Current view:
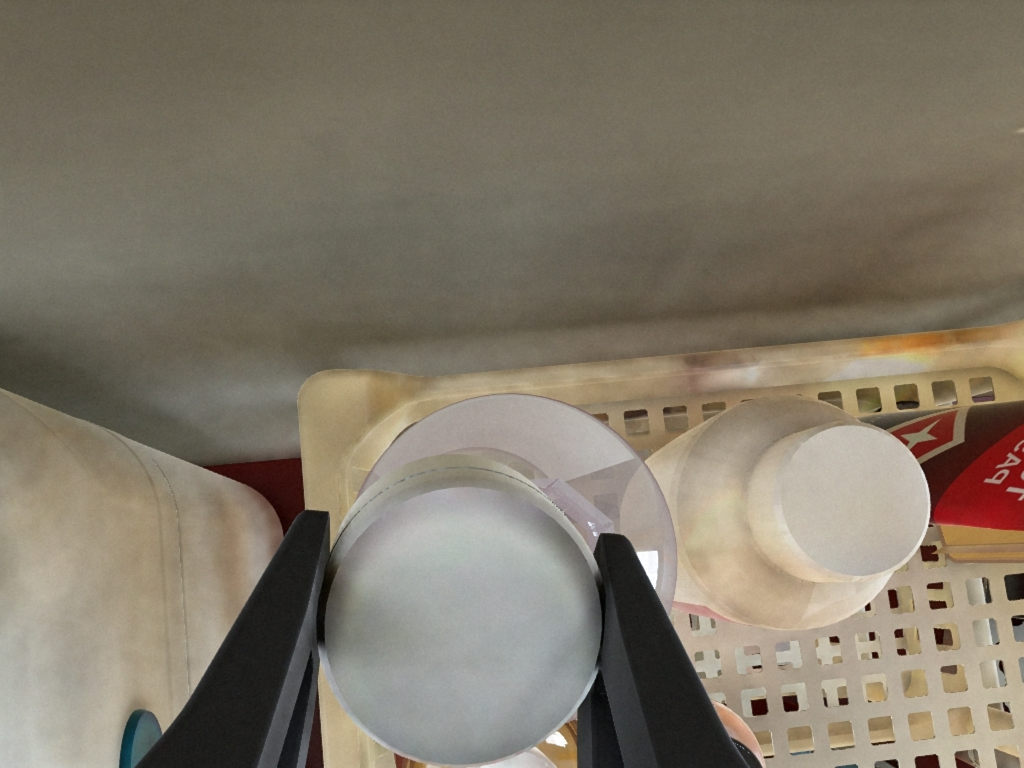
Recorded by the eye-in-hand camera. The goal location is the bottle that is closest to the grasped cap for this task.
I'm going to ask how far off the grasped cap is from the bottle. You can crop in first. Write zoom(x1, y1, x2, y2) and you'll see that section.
zoom(160, 208, 720, 768)
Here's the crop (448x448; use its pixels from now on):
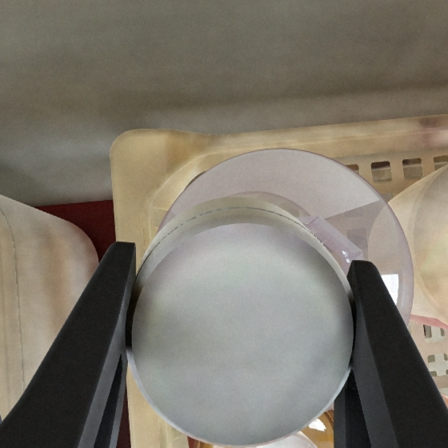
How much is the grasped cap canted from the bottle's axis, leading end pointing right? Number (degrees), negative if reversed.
-2
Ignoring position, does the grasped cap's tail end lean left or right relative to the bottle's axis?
right
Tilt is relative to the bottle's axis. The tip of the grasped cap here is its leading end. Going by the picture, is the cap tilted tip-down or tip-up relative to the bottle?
tip-up
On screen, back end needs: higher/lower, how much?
Higher, 10°
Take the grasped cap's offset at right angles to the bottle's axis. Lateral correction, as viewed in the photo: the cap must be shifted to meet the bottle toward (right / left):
Right
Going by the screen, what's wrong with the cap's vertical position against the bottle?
It's low
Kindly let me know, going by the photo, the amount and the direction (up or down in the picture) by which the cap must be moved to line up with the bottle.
Up, 1.6 mm
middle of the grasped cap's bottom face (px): [234, 296]
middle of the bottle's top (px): [299, 286]
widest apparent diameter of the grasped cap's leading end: 200 px
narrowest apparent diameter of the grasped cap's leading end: 195 px
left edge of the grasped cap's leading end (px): [134, 296]
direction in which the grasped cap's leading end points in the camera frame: [-0.10, 0.00, 1.00]
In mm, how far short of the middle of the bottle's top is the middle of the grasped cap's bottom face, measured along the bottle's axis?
Can't tell exactly when looking along the axis: probably 7 to 23 mm. A look from the side would settle it.
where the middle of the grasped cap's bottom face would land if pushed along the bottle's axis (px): [233, 294]
